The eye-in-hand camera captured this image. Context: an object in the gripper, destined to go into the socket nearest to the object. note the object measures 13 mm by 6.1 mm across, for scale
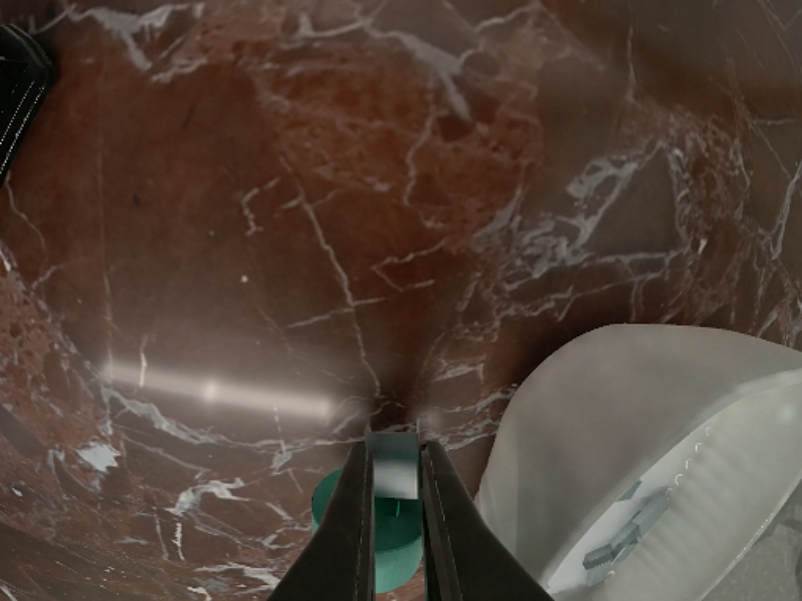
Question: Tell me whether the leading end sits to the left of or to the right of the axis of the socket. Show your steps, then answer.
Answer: Leading end at [396, 489], socket at [372, 503]
Gap along the axis ≈ 6.2 mm
Pushed straight in, it lands at [393, 504]
Its miss has a component of 21.3 px to the right
Scale that way ≈ 3.55 px/mm
Offset = 21.3 / 3.55 = 6.0 mm
Answer: right
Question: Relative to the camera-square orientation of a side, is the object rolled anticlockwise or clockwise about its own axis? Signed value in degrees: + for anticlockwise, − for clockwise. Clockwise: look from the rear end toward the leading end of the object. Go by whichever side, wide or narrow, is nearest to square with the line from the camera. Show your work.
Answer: Across its leading end, its midline runs from [372, 488] to [419, 490]
Square to the camera, that would run from [372, 491] to [419, 488]
So it's rolled about 8° clockwise
Answer: -8
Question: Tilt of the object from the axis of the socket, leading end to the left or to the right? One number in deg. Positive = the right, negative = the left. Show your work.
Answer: Leading end at [396, 489]
20 mm back along its center line: [392, 435]
If it were straight, that would be at [404, 435]
The difference has a component of 12.2 px to the left
At about 4.08 px/mm, that's 12.2 / 4.08 = 3.0 mm
Its rear end leans asin(3.0 / 20) = 9° that way, so its leading end points to the right
Answer: 9
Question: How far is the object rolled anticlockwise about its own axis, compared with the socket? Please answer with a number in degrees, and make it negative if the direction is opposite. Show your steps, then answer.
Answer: Across its leading end, its midline runs from [372, 488] to [419, 490]
Matched to the socket, that would run from [372, 489] to [419, 489]
So it's rolled about 2° clockwise
Answer: -2
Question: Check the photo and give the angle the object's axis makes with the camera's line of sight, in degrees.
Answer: 43
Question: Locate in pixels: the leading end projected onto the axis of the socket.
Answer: [374, 489]
